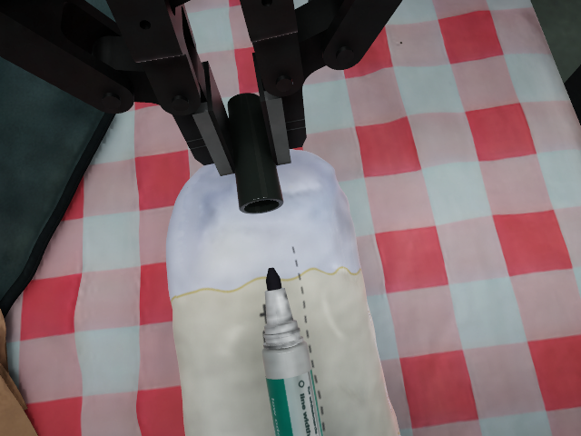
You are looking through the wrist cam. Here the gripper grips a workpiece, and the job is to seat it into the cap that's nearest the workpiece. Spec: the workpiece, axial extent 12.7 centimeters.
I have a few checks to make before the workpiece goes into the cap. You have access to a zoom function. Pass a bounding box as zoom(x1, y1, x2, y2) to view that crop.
zoom(190, 170, 380, 360)
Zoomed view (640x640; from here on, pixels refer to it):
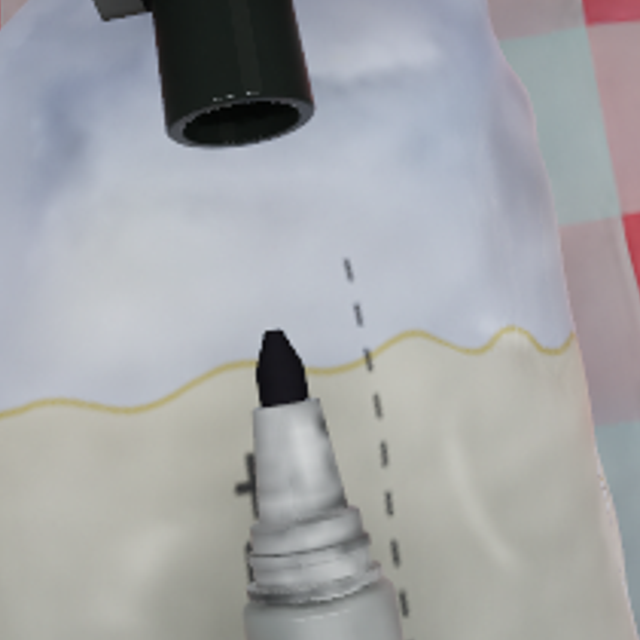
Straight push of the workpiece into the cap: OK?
No. Tilt the workpiece's back end 11° toward the viewer, pivoting on its leading end. Then slide it straight in.
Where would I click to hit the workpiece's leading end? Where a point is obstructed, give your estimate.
(273, 329)
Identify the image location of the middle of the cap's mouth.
(241, 123)
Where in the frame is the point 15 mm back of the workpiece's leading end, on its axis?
(297, 476)
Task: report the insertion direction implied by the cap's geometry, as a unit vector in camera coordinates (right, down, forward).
[-0.17, -0.94, 0.29]
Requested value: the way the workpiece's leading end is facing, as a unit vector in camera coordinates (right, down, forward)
[-0.17, -0.98, 0.09]
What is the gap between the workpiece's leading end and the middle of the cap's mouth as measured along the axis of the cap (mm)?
23.0
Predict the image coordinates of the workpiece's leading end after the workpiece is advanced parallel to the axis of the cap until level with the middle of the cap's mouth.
(238, 119)
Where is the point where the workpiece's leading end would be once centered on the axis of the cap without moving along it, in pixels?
(276, 332)
